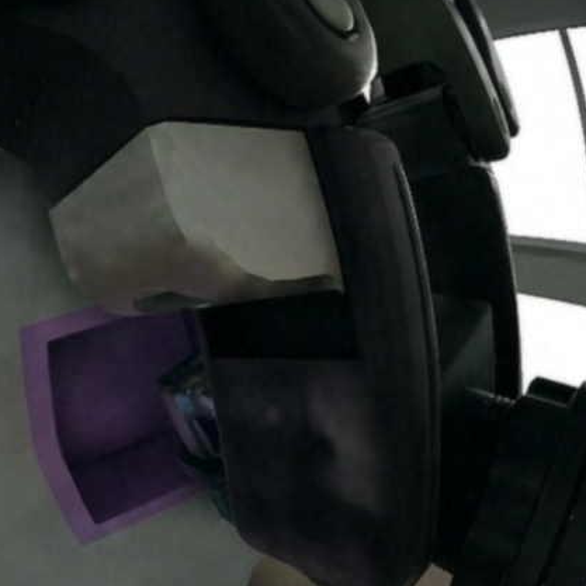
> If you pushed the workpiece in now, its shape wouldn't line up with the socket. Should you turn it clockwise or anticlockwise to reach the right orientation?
Turn it clockwise.

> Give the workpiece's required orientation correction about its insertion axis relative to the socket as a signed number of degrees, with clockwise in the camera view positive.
17°

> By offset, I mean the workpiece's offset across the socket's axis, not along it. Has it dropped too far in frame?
No

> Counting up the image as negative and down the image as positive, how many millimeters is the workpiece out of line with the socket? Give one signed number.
-5.7 mm

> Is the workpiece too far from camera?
Yes
